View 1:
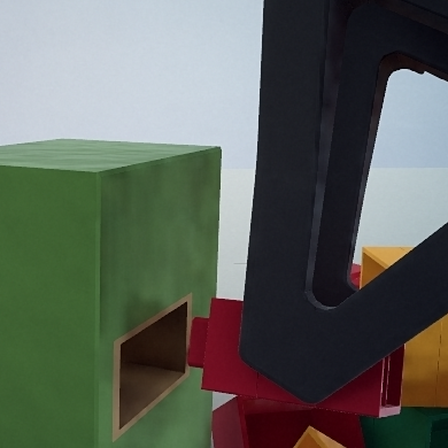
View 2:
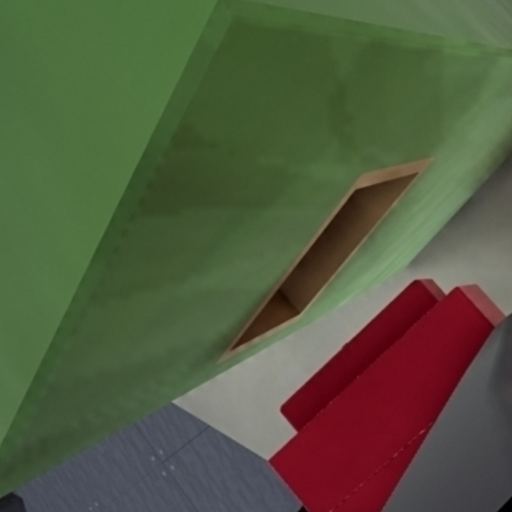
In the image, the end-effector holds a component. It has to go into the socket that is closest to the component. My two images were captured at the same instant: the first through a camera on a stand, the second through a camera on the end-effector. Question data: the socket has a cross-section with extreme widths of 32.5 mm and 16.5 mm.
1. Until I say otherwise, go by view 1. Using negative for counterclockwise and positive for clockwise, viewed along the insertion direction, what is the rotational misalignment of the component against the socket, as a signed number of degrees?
+20°
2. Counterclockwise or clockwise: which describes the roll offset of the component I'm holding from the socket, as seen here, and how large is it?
Clockwise, 20°.
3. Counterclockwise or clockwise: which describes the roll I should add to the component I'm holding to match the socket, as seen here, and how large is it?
Counterclockwise, 20°.
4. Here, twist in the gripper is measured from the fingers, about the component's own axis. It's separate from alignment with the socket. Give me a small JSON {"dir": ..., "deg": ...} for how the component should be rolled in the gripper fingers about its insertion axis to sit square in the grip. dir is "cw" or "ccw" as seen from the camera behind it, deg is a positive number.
{"dir": "ccw", "deg": 11}
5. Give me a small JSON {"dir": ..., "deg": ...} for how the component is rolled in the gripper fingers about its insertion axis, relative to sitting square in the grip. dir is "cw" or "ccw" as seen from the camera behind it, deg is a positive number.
{"dir": "cw", "deg": 11}
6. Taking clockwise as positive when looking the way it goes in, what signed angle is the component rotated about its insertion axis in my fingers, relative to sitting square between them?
11°
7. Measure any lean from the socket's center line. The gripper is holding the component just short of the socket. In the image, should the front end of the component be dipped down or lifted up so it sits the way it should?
up
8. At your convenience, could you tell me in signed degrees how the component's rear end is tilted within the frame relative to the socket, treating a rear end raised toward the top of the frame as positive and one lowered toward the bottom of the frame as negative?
+2°
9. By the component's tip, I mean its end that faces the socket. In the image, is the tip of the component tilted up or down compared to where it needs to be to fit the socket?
down
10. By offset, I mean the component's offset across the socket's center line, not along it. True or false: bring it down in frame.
True
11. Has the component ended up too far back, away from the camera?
No
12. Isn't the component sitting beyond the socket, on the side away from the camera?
No
